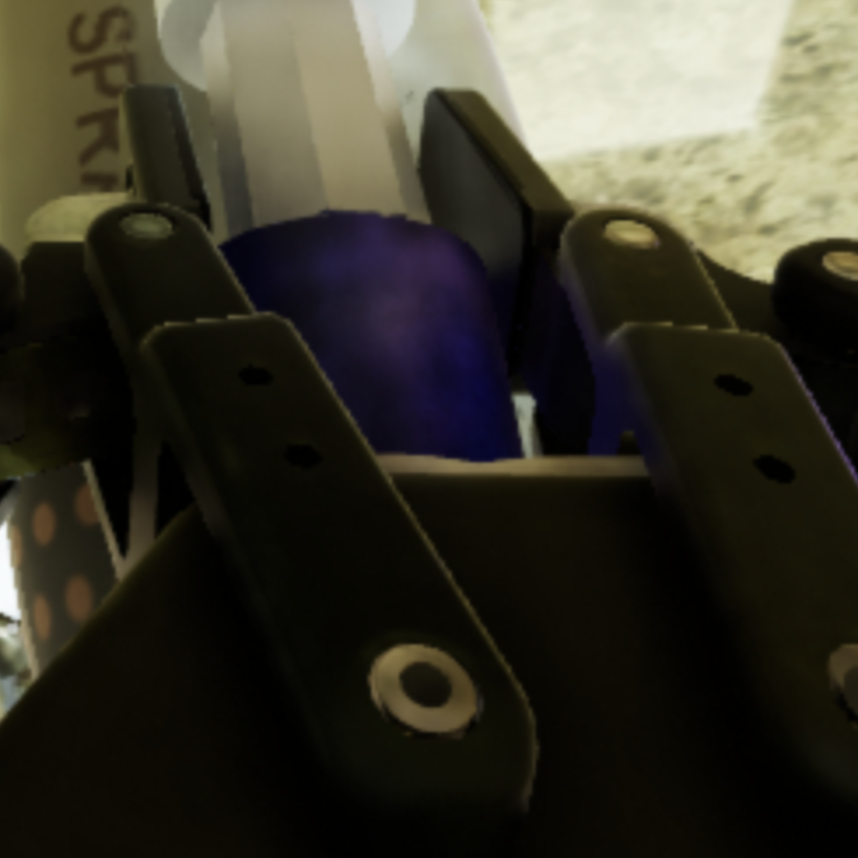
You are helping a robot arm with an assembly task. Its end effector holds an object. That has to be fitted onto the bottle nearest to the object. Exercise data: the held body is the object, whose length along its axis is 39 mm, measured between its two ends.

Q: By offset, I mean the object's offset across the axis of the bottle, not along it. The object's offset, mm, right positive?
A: -1.1 mm
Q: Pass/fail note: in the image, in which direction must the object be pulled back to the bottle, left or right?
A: Right
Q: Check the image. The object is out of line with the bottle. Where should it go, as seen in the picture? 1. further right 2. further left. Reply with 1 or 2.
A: 1
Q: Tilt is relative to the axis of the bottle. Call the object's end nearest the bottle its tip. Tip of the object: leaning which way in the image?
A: Right
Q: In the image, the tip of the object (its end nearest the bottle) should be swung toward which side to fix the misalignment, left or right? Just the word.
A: left
